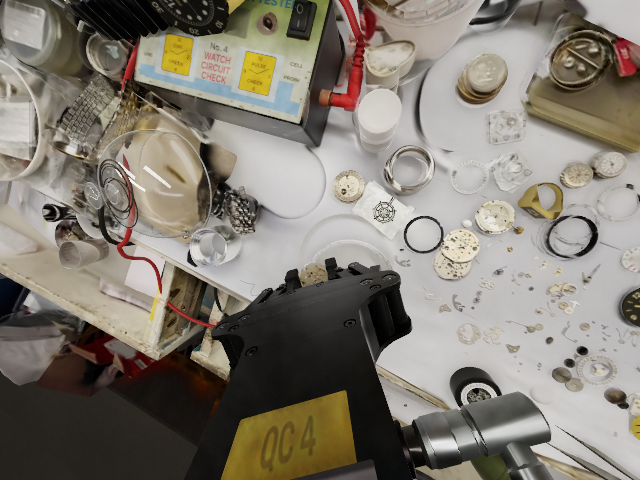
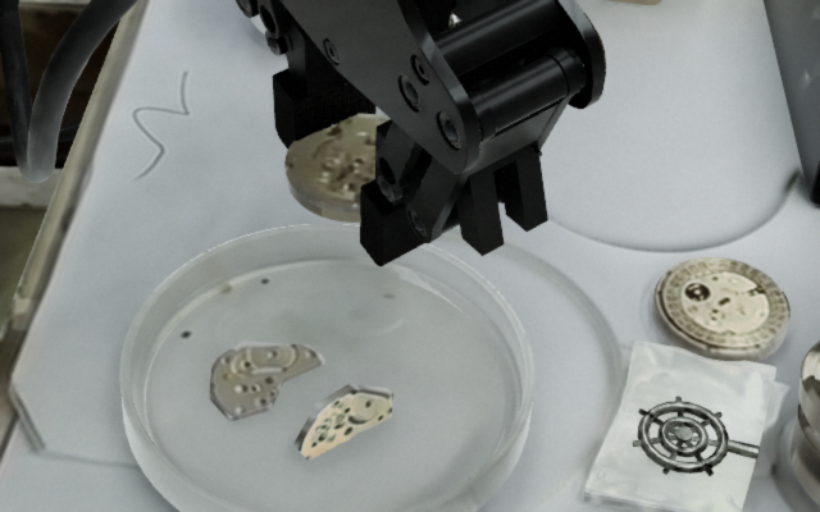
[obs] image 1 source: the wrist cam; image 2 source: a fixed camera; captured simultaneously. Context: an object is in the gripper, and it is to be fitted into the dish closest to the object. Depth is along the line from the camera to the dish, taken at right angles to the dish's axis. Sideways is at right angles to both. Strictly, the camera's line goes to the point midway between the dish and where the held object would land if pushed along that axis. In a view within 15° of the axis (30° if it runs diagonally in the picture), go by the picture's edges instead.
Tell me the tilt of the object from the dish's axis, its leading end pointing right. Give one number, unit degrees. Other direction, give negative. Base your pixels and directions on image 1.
-3

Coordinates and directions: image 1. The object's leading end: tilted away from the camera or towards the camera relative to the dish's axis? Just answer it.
towards
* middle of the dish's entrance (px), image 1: x=348, y=286
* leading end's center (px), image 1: x=315, y=279
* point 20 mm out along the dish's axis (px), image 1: x=346, y=294
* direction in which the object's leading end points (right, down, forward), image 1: [0.18, -0.18, 0.97]
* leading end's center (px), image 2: x=357, y=171
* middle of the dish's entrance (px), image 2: x=328, y=361
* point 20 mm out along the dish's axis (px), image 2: x=330, y=284
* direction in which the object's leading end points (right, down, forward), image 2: [0.01, 0.69, 0.72]
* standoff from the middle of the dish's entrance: 24.9 mm
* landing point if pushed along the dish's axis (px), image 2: x=354, y=268
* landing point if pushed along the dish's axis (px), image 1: x=322, y=271
